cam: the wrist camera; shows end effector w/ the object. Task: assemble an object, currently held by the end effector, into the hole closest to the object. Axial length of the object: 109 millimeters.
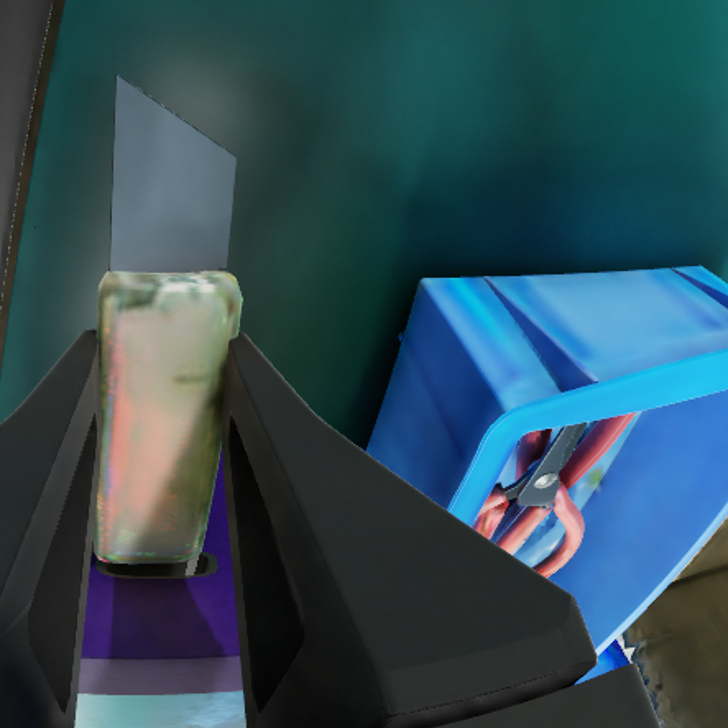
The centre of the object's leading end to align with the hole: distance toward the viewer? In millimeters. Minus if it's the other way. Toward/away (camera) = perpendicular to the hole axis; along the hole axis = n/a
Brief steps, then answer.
Leading end at [146, 555], hole at [157, 564]
Gap along the axis ≈ 6.1 mm
Pushed straight in, it lands at [144, 568]
Its miss has a component of 6.0 px toward the viewer
Scale that way ≈ 3.34 px/mm
Offset = 6.0 / 3.34 = 1.8 mm
Answer: -1.8

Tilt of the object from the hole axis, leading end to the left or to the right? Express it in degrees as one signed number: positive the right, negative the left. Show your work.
Leading end at [146, 555]
50 mm back along its center line: [159, 403]
If it were straight, that would be at [167, 408]
The difference has a component of 8.2 px to the left
At about 5.56 px/mm, that's 8.2 / 5.56 = 1.5 mm
Its tail end leans asin(1.5 / 50) = 2° that way, so its leading end points to the right
Answer: 2

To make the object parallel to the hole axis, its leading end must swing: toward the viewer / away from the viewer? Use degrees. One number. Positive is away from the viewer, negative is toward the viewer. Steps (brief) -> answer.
If it were straight, the object would be seen about 33° from end-on
It's seen about 34° from end-on
Its tail end leans 34 - 33 = 1° away from the viewer, so its leading end points toward the viewer
Answer: 1
